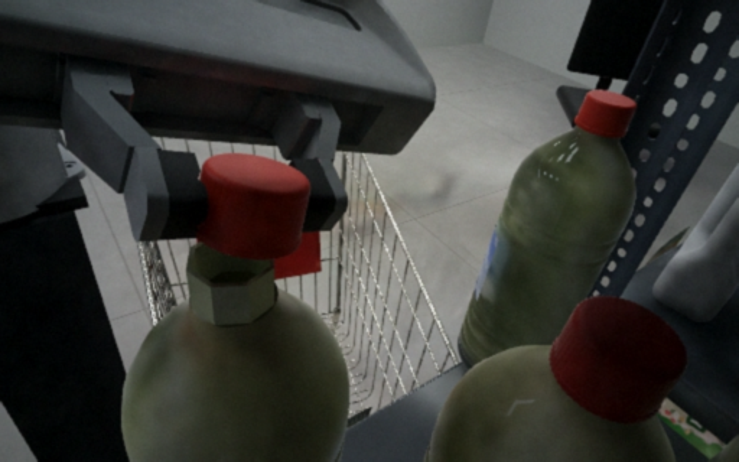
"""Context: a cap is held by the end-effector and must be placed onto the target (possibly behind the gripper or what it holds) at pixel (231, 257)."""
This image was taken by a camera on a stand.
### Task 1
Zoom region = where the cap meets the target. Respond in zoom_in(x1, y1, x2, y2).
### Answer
zoom_in(120, 120, 330, 330)
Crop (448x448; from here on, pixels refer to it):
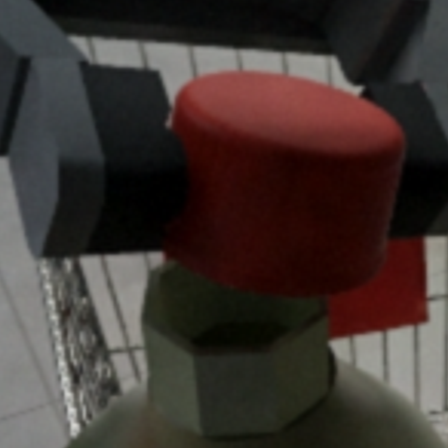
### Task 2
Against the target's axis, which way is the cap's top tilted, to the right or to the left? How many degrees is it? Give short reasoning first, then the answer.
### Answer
Leading end at (271, 238)
10 mm back along its center line: (284, 172)
If it were straight, that would be at (268, 177)
The difference has a component of 16.9 px to the right
At about 7.93 px/mm, that's 16.9 / 7.93 = 2.1 mm
Its top leans asin(2.1 / 10) = 12° that way, so its leading end points to the left
Final answer: right, 12 deg
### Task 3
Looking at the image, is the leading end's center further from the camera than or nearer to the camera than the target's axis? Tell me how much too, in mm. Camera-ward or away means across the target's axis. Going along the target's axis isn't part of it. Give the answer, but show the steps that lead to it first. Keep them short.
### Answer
Leading end at (271, 238), target at (236, 292)
Gap along the axis ≈ 5.6 mm
Pushed straight on, it lands at (272, 270)
Its miss has a component of 19.2 px further from the camera
Scale that way ≈ 4.7 px/mm
Offset = 19.2 / 4.7 = 4.1 mm
Final answer: further, 4.1 mm
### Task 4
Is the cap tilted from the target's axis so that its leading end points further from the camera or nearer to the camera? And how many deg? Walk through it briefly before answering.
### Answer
If it were straight, the cap would be seen about 53° from end-on
It's seen about 63° from end-on
Its top leans 63 - 53 = 10° further from the camera, so its leading end points nearer to the camera
Final answer: nearer, 10 deg
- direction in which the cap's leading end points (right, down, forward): [-0.28, 0.88, 0.39]
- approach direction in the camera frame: [-0.12, 0.79, 0.60]
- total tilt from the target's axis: 16 deg
